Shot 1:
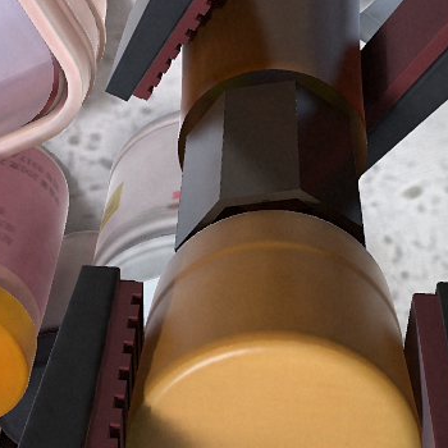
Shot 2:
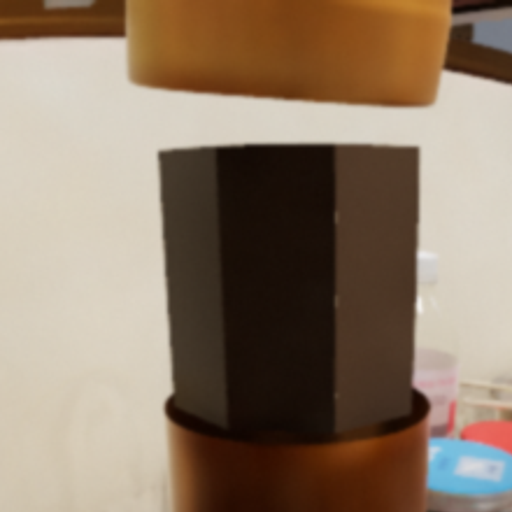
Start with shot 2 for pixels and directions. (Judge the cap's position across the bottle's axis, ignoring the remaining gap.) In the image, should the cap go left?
No
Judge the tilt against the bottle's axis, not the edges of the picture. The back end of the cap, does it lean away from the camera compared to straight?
No
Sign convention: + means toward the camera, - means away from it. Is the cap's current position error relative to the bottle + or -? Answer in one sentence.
The error is -.
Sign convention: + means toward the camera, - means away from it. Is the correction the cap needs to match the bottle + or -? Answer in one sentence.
The correction is +.
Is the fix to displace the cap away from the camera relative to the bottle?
No
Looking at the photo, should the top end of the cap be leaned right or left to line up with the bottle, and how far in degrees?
Left, 6°
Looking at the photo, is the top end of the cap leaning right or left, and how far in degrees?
Right, 6°
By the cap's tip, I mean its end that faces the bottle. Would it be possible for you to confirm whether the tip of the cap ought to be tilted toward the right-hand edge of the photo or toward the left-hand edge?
It ought to be tilted toward the right-hand edge.
